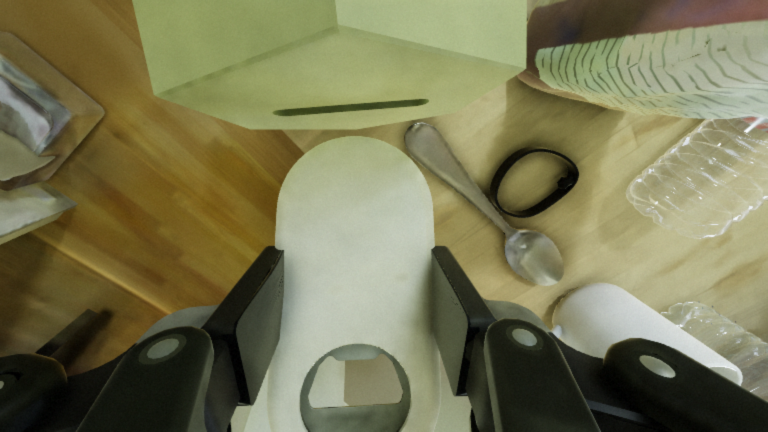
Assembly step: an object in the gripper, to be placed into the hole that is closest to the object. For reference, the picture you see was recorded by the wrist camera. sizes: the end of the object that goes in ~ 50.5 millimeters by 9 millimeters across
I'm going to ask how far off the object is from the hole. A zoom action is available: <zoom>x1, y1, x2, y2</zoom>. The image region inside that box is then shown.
<zoom>100, 2, 530, 432</zoom>
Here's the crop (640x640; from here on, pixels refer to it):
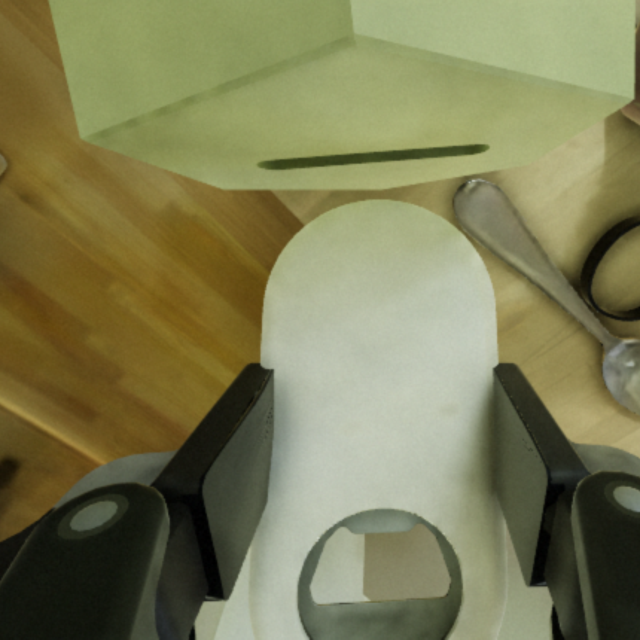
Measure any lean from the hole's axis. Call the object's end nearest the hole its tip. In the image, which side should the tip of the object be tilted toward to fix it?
Left
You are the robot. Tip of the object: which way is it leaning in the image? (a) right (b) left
a
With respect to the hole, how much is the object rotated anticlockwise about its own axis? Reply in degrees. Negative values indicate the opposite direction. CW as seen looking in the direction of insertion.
-1
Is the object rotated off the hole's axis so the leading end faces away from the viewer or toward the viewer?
away
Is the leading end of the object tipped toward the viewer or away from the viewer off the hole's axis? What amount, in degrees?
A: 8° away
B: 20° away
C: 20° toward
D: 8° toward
B
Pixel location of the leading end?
(382, 202)
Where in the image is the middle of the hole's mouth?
(375, 157)
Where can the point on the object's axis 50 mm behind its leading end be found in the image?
(381, 425)
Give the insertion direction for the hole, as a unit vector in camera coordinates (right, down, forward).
[-0.09, -0.98, -0.18]
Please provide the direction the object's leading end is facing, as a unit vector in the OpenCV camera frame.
[-0.02, -0.98, 0.18]
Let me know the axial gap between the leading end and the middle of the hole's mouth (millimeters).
9.7 mm
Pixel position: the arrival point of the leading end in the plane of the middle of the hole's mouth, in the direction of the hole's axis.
(377, 157)
